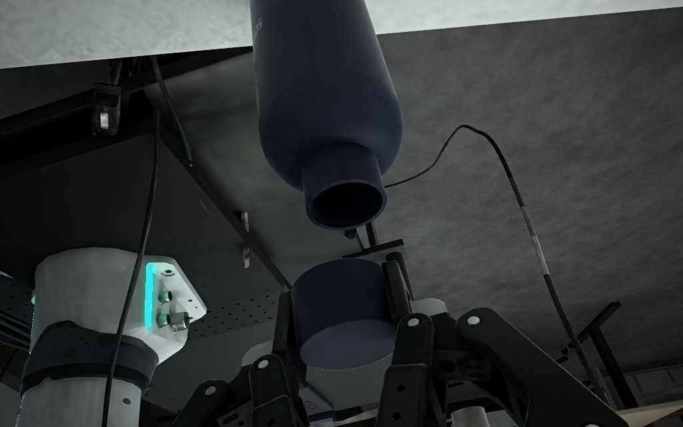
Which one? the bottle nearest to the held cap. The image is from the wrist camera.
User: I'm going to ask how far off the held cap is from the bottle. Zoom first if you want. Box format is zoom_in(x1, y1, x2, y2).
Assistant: zoom_in(190, 110, 450, 370)
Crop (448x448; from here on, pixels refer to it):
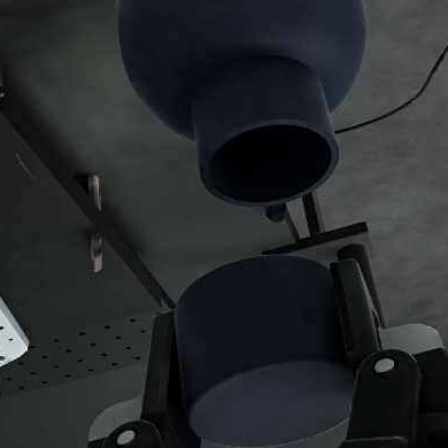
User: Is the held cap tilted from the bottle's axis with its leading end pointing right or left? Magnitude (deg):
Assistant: left, 1°
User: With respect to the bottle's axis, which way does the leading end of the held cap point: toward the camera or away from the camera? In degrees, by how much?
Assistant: away, 4°
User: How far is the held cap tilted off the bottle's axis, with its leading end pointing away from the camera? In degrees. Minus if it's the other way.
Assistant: 4
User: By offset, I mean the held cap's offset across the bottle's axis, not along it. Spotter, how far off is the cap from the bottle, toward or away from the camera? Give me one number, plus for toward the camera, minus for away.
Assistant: -12.8 mm
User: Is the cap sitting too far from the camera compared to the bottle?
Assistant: Yes
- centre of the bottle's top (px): (270, 165)
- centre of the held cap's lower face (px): (258, 303)
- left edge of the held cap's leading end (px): (175, 320)
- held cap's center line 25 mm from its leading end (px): (276, 396)
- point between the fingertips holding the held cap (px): (264, 313)
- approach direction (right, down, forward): [-0.15, -0.79, 0.59]
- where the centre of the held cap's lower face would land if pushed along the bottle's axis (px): (241, 199)
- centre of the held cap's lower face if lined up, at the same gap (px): (291, 271)
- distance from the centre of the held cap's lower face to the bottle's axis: 15.7 mm
